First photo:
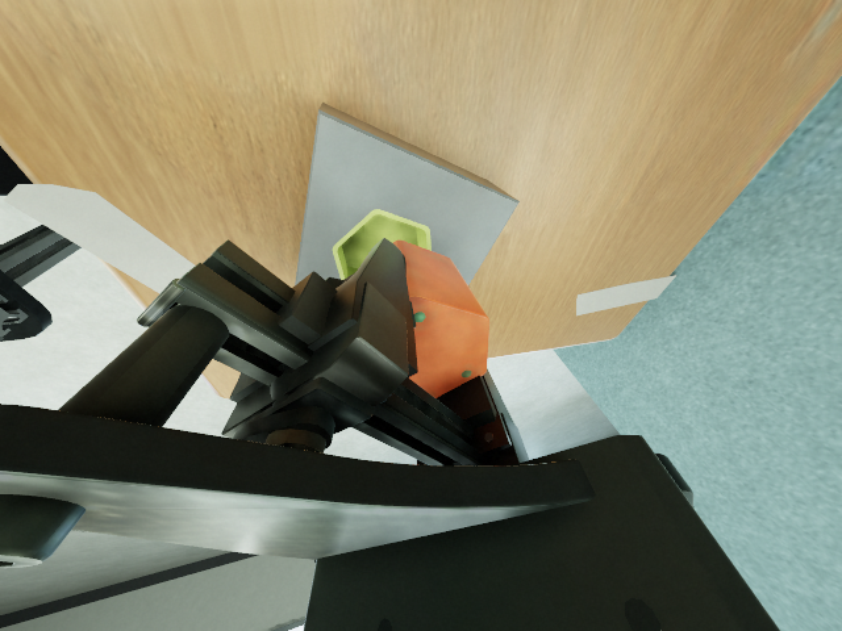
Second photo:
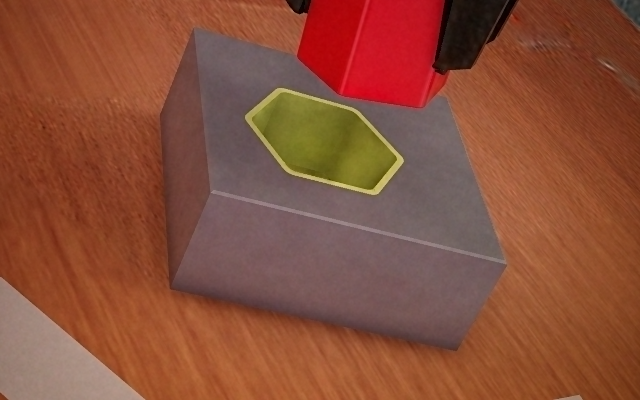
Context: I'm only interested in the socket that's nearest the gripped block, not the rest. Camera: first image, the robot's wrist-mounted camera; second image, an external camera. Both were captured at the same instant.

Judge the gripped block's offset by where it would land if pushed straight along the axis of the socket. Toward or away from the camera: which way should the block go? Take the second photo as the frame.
Toward the camera

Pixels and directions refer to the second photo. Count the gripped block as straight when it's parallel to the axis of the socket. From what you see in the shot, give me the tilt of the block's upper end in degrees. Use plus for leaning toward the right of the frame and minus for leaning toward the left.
-8°

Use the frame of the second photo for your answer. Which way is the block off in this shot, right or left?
It's off to the right.

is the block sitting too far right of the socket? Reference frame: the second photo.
yes

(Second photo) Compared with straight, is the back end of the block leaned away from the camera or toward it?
Away from the camera
